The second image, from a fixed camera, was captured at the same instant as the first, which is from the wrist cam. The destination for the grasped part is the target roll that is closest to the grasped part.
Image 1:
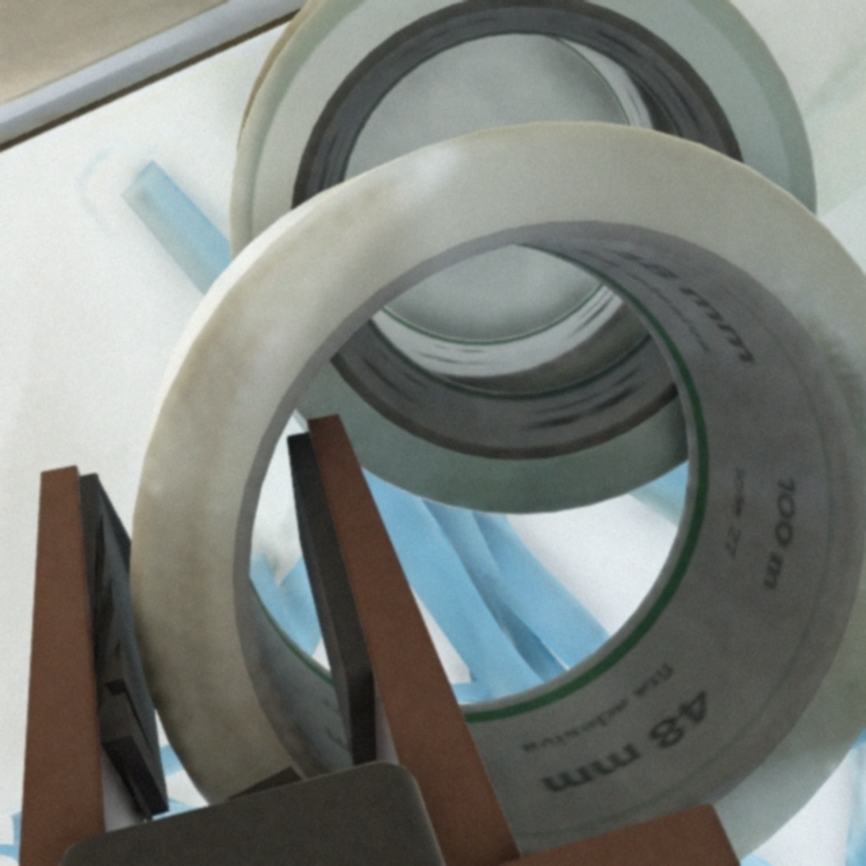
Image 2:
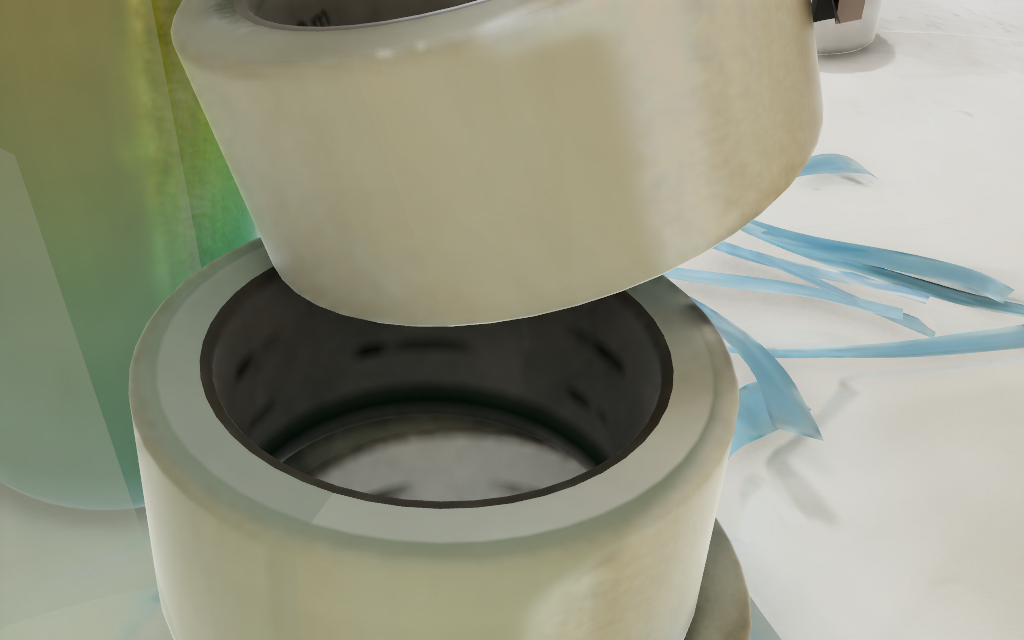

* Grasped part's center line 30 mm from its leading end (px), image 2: (494, 11)

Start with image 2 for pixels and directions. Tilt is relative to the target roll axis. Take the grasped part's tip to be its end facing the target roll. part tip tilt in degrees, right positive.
19

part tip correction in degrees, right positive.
-19
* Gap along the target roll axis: 20.2 mm
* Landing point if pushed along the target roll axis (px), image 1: (475, 447)
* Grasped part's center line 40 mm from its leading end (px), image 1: (555, 548)
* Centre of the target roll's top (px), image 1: (516, 241)
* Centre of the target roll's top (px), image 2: (440, 347)
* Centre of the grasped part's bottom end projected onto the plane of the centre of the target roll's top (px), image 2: (528, 249)
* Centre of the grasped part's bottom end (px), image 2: (536, 158)

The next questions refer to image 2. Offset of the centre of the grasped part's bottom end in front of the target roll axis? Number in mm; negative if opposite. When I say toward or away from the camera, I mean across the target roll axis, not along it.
-36.0

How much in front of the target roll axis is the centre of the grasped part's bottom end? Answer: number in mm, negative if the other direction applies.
-36.0
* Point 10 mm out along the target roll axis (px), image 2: (442, 299)
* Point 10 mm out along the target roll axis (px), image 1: (517, 246)

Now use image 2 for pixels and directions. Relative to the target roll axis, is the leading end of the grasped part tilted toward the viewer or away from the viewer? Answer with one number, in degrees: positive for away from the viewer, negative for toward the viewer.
+2

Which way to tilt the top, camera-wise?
Away from the camera.

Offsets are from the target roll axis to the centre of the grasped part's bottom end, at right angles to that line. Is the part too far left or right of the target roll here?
right
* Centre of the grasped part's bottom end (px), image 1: (472, 481)
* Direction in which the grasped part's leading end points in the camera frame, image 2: [0.26, 0.79, 0.56]
